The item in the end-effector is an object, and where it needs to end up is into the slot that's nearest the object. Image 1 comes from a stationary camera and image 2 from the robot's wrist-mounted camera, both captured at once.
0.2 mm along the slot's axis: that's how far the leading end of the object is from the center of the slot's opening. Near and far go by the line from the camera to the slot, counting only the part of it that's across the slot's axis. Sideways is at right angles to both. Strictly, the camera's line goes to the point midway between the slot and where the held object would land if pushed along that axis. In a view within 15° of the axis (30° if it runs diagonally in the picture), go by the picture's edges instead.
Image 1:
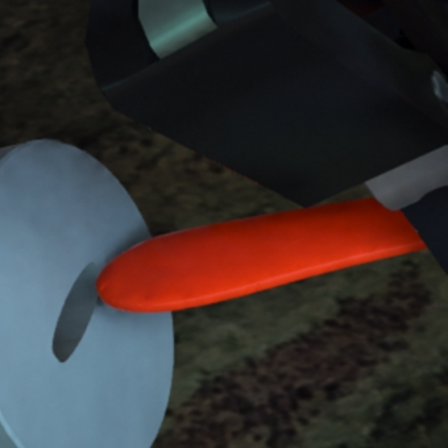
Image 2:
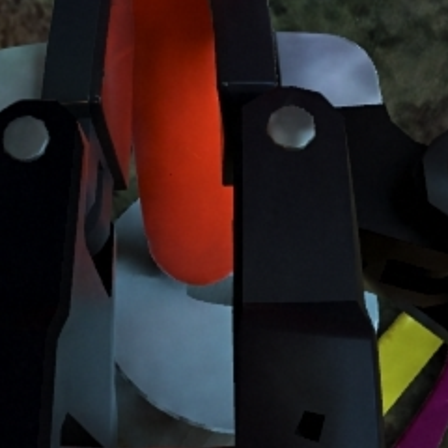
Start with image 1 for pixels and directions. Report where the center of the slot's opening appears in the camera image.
(77, 311)
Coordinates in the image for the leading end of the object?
(96, 285)
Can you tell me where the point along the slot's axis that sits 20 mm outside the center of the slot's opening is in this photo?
(170, 294)
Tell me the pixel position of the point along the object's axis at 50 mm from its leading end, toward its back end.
(365, 231)
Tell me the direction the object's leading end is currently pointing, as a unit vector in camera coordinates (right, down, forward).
[-0.93, 0.19, 0.32]
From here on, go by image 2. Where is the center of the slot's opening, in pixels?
(239, 290)
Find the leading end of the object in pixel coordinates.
(202, 283)
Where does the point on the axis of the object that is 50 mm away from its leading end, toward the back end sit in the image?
(178, 94)
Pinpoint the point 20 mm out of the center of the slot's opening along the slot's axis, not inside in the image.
(262, 242)
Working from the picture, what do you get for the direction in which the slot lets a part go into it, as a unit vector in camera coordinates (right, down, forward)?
[-0.08, 0.67, 0.73]
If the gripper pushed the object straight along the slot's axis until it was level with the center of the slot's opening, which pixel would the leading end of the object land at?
(202, 283)
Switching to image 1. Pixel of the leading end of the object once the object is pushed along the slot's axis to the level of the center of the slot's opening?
(95, 285)
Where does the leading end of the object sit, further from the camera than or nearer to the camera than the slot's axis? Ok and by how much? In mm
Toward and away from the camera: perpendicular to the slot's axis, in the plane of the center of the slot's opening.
further, 7.1 mm
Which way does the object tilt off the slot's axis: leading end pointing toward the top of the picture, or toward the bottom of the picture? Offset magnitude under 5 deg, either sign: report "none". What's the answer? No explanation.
none
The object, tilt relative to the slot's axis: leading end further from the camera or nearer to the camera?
nearer
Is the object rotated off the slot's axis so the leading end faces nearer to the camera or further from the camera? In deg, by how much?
nearer, 18 deg
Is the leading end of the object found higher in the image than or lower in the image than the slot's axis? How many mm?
higher, 4.0 mm
